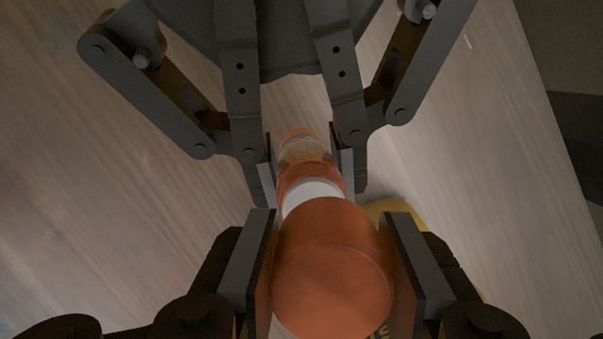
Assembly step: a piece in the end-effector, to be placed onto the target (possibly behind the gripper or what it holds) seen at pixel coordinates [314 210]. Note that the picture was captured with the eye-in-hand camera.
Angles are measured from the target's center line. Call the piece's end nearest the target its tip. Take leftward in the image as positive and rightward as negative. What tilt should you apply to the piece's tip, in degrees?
4°

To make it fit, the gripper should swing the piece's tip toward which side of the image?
Left

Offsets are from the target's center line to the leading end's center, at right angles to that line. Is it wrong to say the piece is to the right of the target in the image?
No

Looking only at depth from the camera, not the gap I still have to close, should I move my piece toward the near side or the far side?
Toward the far side.

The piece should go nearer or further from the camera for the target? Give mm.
Further, 1.3 mm.
